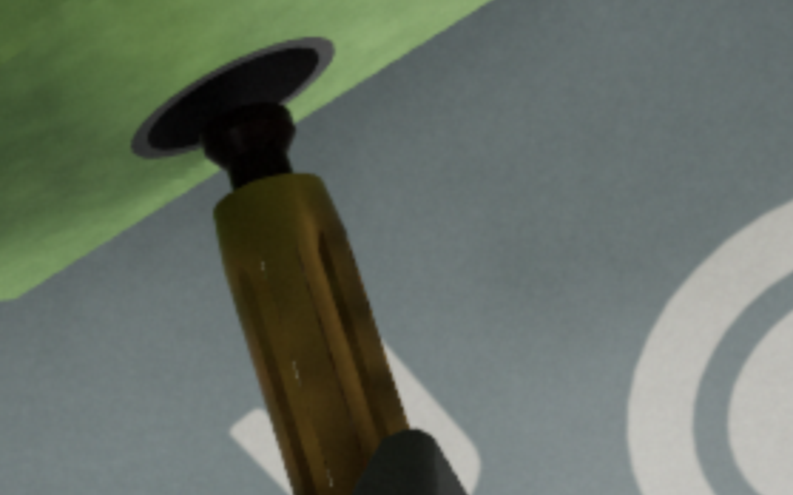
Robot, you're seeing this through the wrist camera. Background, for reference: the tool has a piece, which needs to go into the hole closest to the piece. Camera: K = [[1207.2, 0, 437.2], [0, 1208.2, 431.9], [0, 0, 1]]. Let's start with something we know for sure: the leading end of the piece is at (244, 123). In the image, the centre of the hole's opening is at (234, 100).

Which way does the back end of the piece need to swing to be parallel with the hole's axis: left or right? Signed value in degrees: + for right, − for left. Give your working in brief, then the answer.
Leading end at (244, 123)
30 mm back along its center line: (352, 461)
If it were straight, that would be at (413, 439)
The difference has a component of 62.9 px left
At about 12.14 px/mm, that's 62.9 / 12.14 = 5.2 mm
Its back end leans asin(5.2 / 30) = 10° that way, so its leading end points right
Final answer: 10
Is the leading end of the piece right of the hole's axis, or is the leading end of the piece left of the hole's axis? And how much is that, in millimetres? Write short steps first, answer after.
Leading end at (244, 123), hole at (234, 100)
Gap along the axis ≈ 2.2 mm
Pushed straight in, it lands at (232, 100)
Its miss has a component of 1.9 px left
Scale that way ≈ 11.92 px/mm
Offset = 1.9 / 11.92 = 0.2 mm
Final answer: 0.2 mm left
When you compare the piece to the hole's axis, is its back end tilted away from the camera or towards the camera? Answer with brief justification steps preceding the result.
If it were straight, the piece would be seen about 75° from end-on
It's seen about 65° from end-on
Its back end leans 75 - 65 = 10° towards the camera, so its leading end points away from the camera
Final answer: Towards
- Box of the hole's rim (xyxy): [147, 47, 319, 149]
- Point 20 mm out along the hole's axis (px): (347, 311)
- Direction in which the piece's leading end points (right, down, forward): [-0.31, -0.94, 0.15]
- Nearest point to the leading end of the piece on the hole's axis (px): (246, 123)
